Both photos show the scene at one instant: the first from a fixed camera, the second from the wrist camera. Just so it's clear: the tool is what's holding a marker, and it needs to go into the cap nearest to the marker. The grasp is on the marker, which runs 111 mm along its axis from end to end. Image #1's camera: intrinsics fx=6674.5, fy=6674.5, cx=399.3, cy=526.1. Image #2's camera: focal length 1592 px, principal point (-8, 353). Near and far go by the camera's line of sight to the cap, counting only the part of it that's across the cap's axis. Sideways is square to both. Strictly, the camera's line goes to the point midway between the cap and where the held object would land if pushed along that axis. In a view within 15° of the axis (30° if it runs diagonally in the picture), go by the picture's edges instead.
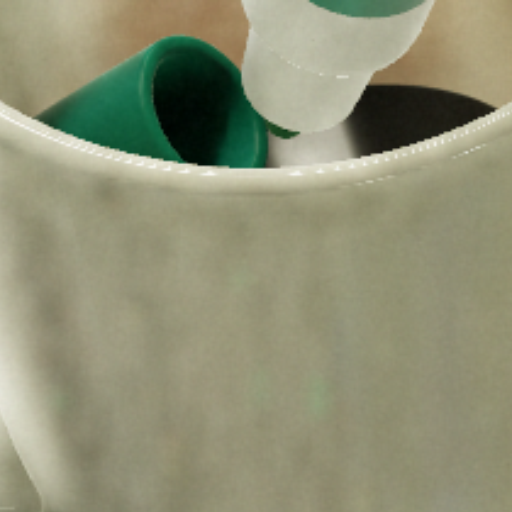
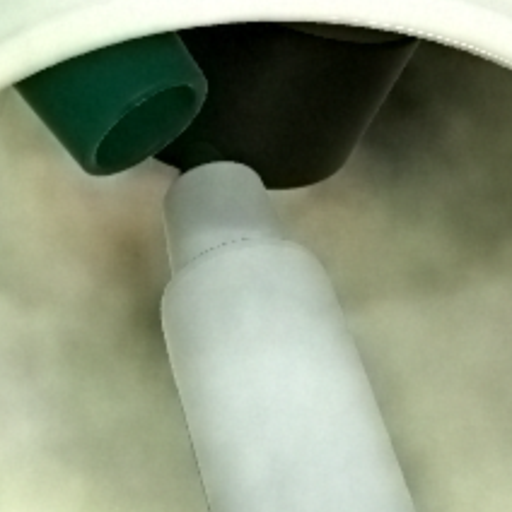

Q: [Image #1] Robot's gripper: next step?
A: Tilt the marker's tail end 20° down in the image and 20° away from the camera, pivoting on its leading end. Shift the marker 4.7 mm up in the image and 4.3 mm towards the camera. Then slide it straight in.
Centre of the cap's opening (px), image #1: (207, 114)
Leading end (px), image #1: (282, 125)
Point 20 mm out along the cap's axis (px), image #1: (345, 23)
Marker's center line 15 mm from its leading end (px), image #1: (316, 37)
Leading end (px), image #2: (197, 150)
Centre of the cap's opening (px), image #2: (147, 128)
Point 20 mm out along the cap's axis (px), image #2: (249, 274)
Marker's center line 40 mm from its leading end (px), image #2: (288, 442)
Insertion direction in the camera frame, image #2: [-0.51, -0.81, 0.31]
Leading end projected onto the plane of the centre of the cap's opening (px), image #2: (180, 127)
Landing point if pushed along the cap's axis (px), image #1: (259, 141)
